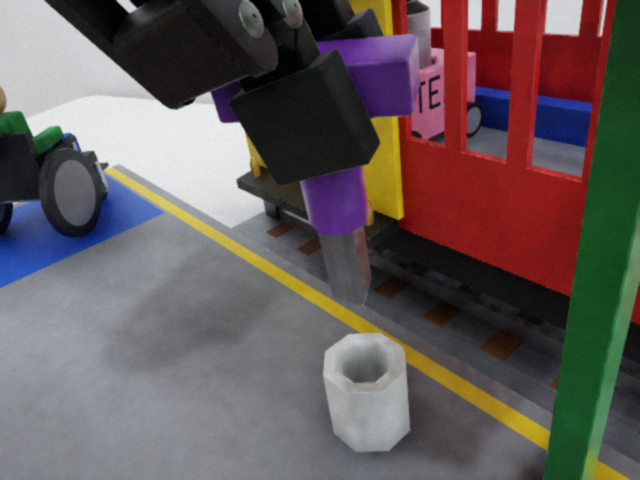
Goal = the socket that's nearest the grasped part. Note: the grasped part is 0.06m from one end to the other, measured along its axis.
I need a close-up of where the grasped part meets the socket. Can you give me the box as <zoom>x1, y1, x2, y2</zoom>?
<zoom>280, 160, 530, 410</zoom>
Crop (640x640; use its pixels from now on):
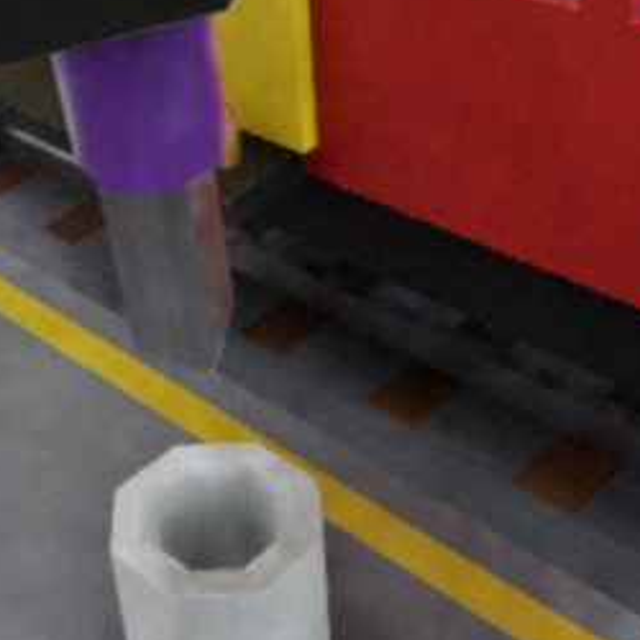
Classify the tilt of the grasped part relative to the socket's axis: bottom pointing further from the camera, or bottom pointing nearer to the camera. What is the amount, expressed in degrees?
further, 6.5°
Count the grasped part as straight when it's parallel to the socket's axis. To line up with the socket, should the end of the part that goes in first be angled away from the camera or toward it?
toward
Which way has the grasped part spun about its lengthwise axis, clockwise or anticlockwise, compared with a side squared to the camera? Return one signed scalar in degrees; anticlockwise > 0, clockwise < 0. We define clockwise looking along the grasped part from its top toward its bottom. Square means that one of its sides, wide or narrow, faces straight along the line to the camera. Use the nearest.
-19.8
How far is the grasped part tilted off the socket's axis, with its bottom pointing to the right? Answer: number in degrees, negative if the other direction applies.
2.3
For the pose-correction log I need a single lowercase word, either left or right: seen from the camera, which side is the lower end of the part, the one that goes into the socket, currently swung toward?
right
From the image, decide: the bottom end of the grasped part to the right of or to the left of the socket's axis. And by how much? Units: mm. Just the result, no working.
0 mm
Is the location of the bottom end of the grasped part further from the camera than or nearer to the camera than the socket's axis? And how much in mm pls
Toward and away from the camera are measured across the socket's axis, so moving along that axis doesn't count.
nearer, 2 mm
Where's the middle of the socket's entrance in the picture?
[215, 513]
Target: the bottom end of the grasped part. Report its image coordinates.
[189, 350]
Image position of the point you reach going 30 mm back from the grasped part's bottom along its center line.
[141, 91]
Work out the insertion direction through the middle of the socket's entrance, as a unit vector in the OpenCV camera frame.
[0.13, 0.84, 0.53]
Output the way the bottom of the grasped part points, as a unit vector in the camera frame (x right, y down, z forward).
[0.17, 0.77, 0.62]
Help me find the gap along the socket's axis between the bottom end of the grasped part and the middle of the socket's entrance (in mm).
24 mm
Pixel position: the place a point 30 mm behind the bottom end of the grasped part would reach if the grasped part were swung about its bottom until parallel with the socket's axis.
[153, 68]
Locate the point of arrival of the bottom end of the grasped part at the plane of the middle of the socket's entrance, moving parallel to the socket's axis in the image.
[212, 529]
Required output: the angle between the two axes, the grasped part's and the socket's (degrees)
6.9°
